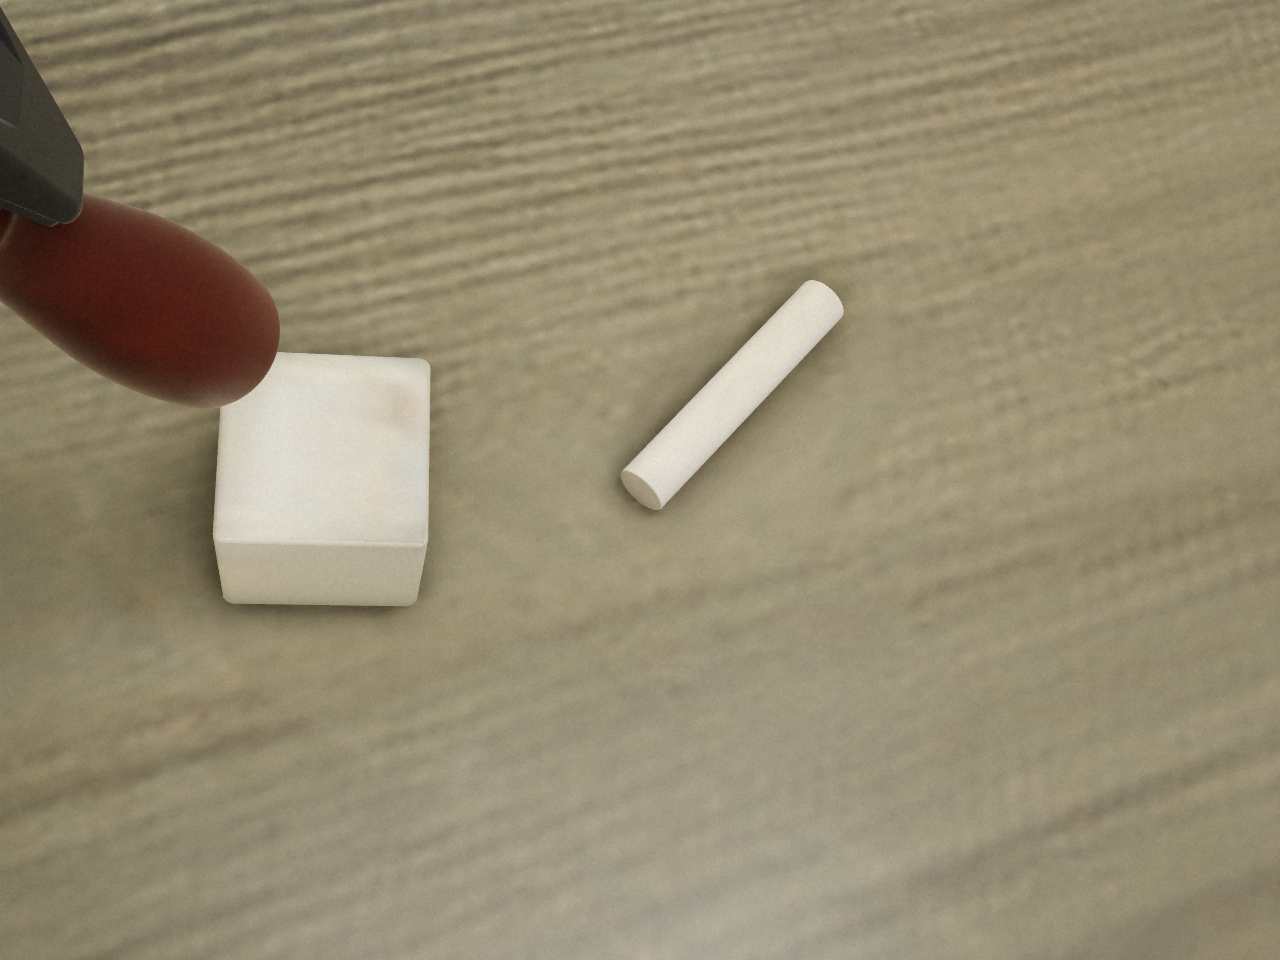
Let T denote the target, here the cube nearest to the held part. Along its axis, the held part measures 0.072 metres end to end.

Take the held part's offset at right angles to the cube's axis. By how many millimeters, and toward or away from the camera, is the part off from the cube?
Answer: 1.0 mm toward the camera.
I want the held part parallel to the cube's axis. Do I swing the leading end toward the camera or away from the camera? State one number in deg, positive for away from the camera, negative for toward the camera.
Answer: -10.5
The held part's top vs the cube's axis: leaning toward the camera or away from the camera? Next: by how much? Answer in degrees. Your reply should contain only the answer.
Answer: toward, 10.5°
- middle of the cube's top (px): (324, 444)
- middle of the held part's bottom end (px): (213, 337)
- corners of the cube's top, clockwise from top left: (223, 346), (429, 354), (427, 544), (211, 539)
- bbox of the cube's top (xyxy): [211, 346, 429, 544]
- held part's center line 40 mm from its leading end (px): (34, 245)
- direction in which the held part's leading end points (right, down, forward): [0.21, 0.15, 0.97]
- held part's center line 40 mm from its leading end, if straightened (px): (187, 159)
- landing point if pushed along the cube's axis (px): (231, 457)
